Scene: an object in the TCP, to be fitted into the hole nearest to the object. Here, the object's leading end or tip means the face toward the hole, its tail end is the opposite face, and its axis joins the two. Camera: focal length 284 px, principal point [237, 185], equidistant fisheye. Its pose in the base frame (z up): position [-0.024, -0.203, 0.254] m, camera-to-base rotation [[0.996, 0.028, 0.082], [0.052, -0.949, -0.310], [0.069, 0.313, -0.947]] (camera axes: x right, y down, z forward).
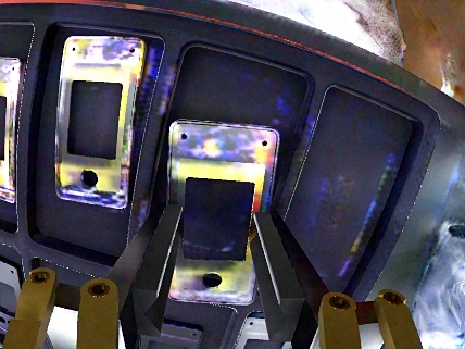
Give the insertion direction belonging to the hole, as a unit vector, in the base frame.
[0.00, 0.00, -1.00]
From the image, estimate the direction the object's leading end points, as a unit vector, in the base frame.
[0.01, -0.01, -1.00]
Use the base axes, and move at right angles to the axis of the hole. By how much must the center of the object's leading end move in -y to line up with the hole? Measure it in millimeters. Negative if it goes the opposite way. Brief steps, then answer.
Move right ≈ 0.2 mm, along [1.00, 0.03, 0.00]
Move away from the camera ≈ -14.2 mm, along [0.03, -1.00, 0.00]
y: 0.2 × 0.03 + -14.2 × -1.0 = 14.2 mm
Answer: -14.2
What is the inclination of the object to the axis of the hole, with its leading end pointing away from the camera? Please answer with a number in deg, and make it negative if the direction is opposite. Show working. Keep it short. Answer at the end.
If it were straight, the object would be seen about 25° from end-on
It's seen about 25° from end-on
Its tail end leans 25 - 25 = 0°
Answer: 0
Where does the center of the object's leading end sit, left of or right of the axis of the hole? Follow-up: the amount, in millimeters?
Left, 0.2 mm
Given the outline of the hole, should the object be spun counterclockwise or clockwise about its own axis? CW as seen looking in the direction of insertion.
Clockwise
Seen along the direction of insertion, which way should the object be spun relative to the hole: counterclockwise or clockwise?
It should be spun clockwise.
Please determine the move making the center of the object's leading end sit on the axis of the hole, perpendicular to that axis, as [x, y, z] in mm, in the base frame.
[-0.1, 14.2, 0.0]
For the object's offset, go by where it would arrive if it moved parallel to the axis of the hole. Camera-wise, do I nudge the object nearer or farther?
nearer
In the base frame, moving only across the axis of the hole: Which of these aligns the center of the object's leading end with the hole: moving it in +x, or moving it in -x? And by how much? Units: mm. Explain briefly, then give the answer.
Move right ≈ 0.2 mm, along [1.00, 0.03, 0.00]
Move away from the camera ≈ -14.2 mm, along [0.03, -1.00, 0.00]
x: 0.2 × 1.0 + -14.2 × 0.03 = -0.2 mm
Answer: -x, 0.2 mm
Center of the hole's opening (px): [217, 185]
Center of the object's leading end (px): [216, 221]
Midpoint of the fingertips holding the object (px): [216, 226]
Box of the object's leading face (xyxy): [168, 117, 279, 299]
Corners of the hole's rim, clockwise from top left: [183, 36], [320, 76], [245, 297], [135, 274]
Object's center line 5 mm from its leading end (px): [216, 225]
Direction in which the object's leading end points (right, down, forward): [-0.06, -0.30, 0.95]
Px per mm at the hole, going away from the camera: 1.7
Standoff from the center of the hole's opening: 18.5 mm
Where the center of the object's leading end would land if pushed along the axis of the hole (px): [216, 208]
